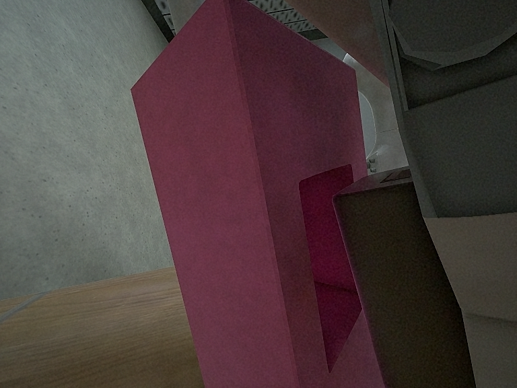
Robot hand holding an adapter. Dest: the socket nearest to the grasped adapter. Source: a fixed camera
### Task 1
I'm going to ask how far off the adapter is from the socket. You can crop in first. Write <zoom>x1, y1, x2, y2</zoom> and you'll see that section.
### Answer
<zoom>197, 68, 517, 388</zoom>
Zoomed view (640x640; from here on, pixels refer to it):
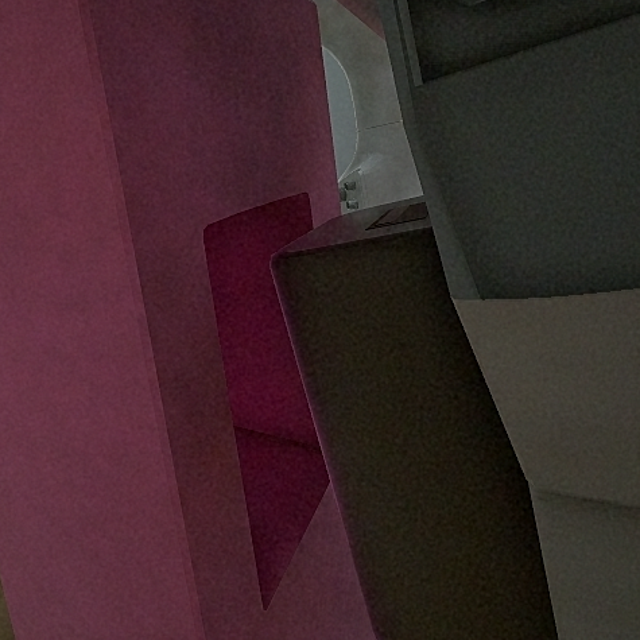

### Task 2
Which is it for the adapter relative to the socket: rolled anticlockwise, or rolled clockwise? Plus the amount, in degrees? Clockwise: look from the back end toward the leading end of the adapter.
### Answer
0 deg

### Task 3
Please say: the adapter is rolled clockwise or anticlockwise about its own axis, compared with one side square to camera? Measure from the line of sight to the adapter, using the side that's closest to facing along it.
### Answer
Anticlockwise

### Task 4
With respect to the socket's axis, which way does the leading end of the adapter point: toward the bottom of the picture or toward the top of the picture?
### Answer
Down

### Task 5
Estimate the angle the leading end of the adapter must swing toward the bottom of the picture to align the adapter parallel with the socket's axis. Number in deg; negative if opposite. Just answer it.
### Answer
-7

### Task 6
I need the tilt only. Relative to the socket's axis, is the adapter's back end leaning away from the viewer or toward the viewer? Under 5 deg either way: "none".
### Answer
none

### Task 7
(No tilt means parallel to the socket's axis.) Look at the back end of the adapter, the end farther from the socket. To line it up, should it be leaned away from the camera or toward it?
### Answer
Away

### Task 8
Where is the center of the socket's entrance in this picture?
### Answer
(289, 369)

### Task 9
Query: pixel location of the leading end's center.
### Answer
(344, 396)

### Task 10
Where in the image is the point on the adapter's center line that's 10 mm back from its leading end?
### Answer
(440, 400)

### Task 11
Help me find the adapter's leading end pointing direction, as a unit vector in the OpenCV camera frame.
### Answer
[-0.71, 0.18, 0.67]

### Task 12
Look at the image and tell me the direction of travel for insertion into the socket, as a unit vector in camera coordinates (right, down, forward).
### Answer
[-0.73, 0.05, 0.68]

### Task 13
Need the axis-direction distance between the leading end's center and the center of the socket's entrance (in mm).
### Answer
6.9 mm

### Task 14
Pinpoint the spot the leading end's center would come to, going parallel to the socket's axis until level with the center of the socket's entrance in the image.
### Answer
(289, 387)

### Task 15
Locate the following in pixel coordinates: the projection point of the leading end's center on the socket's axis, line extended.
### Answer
(344, 377)

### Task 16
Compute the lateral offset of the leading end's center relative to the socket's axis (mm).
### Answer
2.3 mm
